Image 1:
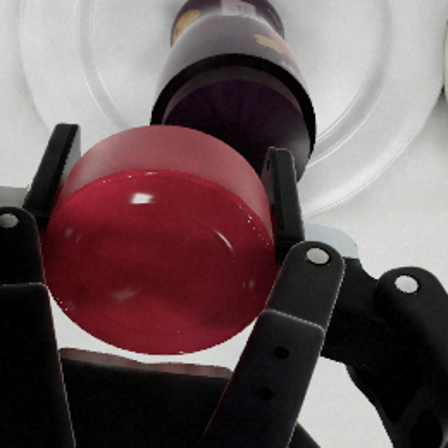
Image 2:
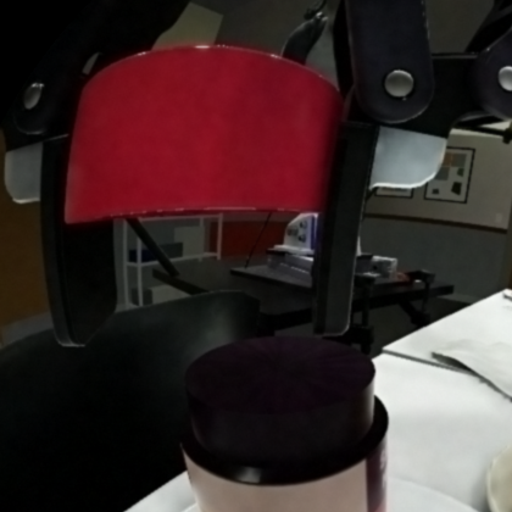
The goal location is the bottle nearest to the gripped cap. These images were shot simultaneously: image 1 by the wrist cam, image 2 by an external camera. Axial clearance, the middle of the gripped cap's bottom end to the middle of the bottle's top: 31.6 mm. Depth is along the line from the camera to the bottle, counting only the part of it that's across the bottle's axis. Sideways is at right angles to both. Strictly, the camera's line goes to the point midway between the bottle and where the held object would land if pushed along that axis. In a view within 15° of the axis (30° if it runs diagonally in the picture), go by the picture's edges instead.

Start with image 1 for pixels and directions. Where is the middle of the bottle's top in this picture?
(234,151)

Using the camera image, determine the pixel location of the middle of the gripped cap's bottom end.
(163,219)

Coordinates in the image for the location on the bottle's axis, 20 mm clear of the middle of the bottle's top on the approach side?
(236,187)

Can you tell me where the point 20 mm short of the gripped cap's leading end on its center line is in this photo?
(157,270)

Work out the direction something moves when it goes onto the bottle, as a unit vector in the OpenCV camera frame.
[0.07, -0.37, 0.93]

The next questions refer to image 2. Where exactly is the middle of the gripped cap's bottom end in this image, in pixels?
(195,212)

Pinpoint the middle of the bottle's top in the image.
(279,365)

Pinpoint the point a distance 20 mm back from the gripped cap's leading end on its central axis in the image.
(210,105)

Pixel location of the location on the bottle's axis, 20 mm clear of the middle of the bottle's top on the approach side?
(279,270)

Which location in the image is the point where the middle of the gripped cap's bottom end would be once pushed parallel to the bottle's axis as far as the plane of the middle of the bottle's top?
(200,376)

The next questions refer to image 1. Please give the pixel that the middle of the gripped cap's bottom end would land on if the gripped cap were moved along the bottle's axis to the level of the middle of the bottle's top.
(172,158)

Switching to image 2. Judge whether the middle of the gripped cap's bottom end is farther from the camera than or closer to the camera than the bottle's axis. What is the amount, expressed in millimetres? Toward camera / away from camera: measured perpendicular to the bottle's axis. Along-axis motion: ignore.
closer, 1.9 mm

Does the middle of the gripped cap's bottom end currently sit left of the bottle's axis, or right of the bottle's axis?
left

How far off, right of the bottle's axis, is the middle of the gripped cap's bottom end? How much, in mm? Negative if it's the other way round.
-17.4

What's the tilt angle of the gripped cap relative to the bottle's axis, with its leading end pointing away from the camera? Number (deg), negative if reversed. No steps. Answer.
0

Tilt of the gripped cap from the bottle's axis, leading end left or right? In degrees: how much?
0°

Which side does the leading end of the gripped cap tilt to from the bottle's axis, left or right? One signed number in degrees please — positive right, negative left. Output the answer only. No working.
0

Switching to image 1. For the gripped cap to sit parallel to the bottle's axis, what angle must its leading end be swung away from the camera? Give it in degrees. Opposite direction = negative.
0
